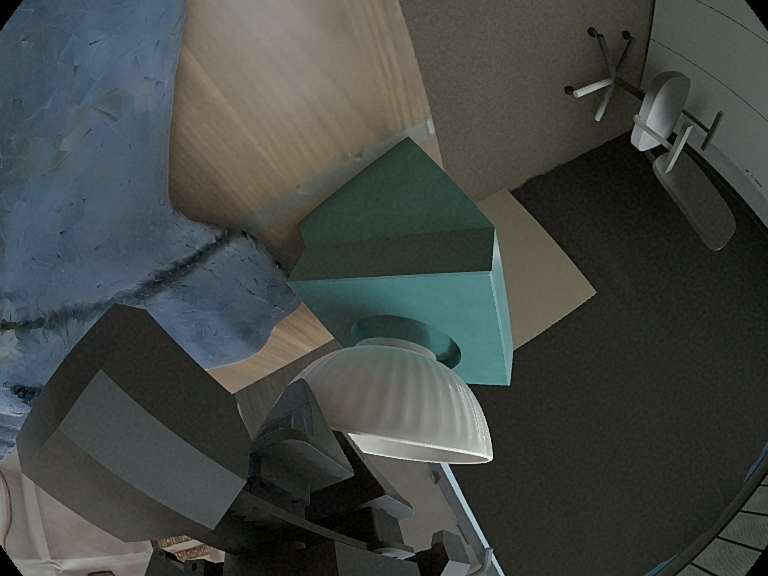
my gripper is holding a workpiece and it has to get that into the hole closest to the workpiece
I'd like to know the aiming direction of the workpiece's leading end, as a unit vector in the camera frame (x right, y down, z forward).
[0.18, -0.82, 0.54]
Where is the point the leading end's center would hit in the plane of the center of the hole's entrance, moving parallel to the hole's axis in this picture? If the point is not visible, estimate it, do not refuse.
(398, 345)
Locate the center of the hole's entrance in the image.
(405, 348)
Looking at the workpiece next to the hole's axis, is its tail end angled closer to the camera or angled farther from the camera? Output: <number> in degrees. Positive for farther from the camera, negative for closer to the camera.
+3
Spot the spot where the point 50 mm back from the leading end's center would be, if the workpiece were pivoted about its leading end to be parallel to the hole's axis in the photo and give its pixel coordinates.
(374, 423)
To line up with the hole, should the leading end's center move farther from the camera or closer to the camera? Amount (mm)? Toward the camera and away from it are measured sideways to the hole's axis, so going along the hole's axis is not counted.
Farther, 1.3 mm
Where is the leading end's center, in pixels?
(395, 355)
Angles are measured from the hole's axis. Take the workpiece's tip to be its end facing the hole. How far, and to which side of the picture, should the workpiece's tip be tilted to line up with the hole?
6° to the right
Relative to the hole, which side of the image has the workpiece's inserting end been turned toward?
Left
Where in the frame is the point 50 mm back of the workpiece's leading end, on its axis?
(382, 426)
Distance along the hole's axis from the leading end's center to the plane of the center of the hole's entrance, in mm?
8.2 mm
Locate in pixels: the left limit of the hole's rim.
(351, 331)
